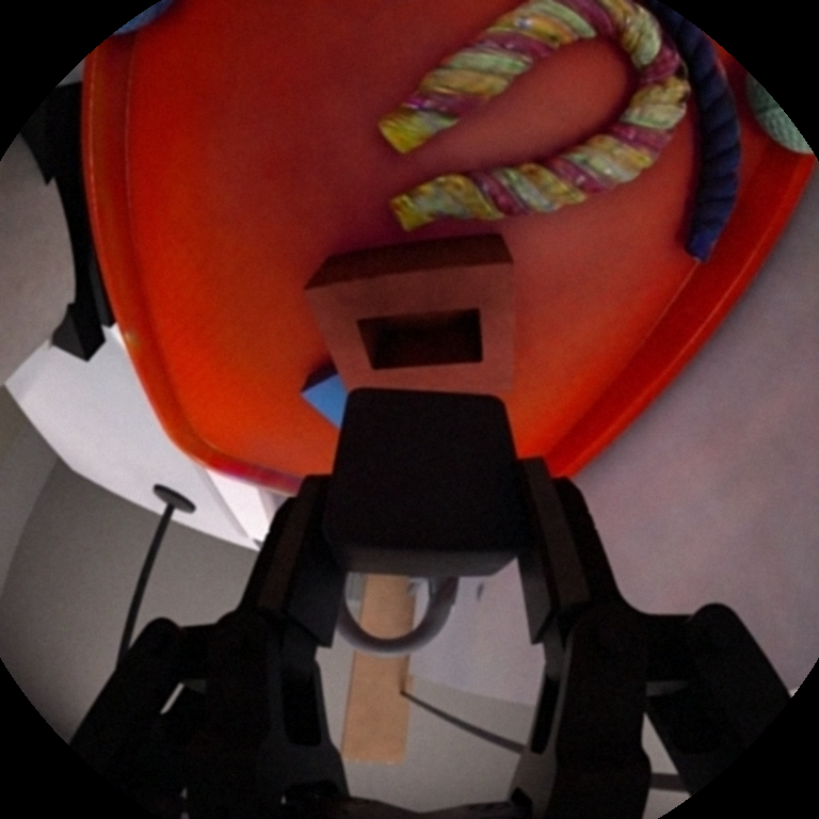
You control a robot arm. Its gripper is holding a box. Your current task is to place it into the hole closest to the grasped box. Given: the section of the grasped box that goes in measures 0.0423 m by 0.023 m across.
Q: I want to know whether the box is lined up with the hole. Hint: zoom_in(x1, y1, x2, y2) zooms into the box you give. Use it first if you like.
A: zoom_in(220, 190, 600, 570)
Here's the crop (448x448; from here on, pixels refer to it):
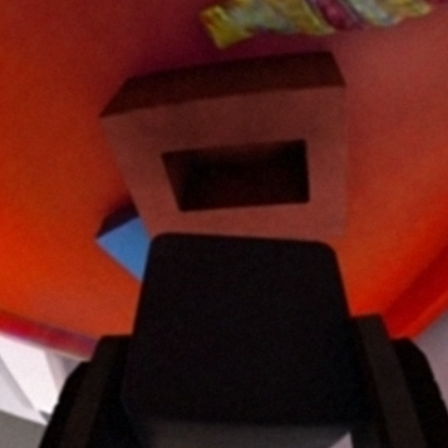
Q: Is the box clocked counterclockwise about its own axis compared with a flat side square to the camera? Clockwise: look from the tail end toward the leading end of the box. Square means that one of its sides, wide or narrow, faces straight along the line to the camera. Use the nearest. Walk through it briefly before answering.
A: Across its leading end, its midline runs from (157,262) to (319,271)
Square to the camera, that would run from (158,268) to (320,265)
So it's rolled about 7° clockwise
So: No
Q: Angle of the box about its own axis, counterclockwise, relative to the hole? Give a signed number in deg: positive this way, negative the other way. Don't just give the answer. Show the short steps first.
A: Across its leading end, its midline runs from (157,262) to (319,271)
Matched to the hole, that would run from (161,275) to (321,257)
So it's rolled about 15° clockwise
So: -15
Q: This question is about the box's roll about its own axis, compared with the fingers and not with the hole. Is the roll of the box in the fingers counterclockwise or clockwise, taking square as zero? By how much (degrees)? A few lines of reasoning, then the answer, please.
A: Across its leading end, its midline runs from (157,262) to (319,271)
Square in the fingers, that would run from (160,274) to (321,258)
So it's rolled about 14° clockwise
So: Clockwise, 14 deg
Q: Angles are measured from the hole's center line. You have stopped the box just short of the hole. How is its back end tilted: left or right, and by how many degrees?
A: Right, 5°
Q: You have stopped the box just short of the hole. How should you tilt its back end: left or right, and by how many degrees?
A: Left, 5°
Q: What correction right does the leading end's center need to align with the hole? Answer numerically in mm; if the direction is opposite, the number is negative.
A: -3.2
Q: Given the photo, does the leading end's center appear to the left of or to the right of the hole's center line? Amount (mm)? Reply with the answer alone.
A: Right, 3.2 mm
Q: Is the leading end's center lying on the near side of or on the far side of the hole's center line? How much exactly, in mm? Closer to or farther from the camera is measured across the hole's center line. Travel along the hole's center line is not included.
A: Far side, 1.7 mm
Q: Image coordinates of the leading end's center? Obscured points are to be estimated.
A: (239,267)
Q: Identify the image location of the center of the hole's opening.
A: (237,177)
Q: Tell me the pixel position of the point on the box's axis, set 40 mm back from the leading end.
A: (242,427)
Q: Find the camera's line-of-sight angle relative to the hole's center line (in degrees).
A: 37 deg
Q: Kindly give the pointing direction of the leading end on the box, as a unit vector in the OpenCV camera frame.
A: [0.01, -0.74, 0.68]
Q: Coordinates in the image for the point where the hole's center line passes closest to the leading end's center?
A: (227,261)
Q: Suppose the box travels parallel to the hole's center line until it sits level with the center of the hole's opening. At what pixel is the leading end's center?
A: (247,183)
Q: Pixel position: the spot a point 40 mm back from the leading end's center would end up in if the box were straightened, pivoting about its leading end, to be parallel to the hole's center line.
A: (223,427)
